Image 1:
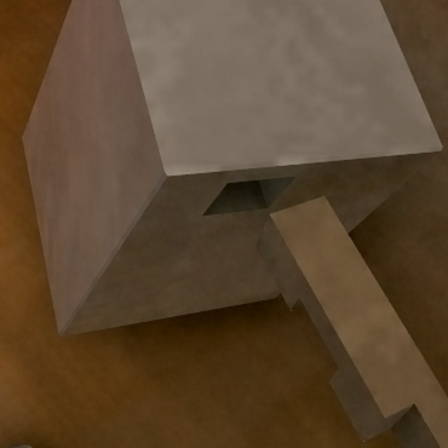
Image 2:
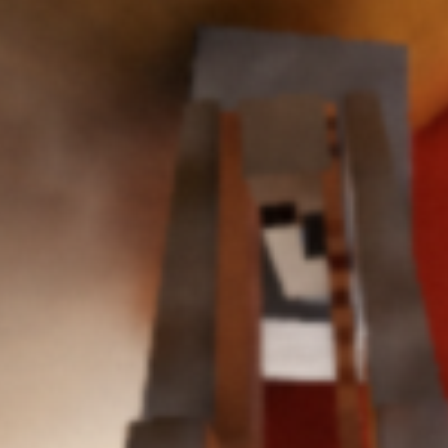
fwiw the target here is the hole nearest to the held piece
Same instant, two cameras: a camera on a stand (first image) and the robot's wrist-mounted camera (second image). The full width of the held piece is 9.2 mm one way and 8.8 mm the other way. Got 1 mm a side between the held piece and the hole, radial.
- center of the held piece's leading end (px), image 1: (289, 221)
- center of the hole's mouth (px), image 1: (248, 196)
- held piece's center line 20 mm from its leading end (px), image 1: (359, 342)
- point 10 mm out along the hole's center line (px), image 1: (268, 260)
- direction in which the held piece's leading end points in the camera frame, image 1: [-0.46, -0.74, 0.48]
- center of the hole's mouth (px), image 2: (330, 276)
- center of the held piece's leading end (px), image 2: (309, 271)
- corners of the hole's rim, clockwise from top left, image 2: (302, 248), (359, 251), (359, 304), (300, 301)
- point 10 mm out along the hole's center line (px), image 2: (337, 257)
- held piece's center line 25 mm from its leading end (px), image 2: (303, 240)
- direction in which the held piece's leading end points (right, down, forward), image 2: [-0.02, 0.30, 0.95]
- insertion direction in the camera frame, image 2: [-0.15, 0.44, 0.89]
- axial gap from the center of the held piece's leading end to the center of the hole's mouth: 5 mm
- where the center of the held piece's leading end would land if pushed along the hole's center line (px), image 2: (306, 281)
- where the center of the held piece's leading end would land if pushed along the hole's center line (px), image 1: (279, 189)
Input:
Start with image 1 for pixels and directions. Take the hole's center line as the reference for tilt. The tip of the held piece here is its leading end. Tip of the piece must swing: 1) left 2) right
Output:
2
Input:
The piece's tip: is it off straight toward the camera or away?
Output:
Away, by 4°.
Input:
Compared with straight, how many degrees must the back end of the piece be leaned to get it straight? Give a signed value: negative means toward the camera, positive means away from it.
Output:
+4°
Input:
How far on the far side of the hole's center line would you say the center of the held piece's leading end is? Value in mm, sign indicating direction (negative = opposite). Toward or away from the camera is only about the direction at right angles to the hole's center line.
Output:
1
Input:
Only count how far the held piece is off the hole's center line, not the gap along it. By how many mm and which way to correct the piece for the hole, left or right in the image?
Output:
5 mm left
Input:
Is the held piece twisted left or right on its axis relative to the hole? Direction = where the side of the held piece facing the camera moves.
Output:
left
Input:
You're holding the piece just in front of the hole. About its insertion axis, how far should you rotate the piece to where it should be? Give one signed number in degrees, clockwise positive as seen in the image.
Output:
+7°
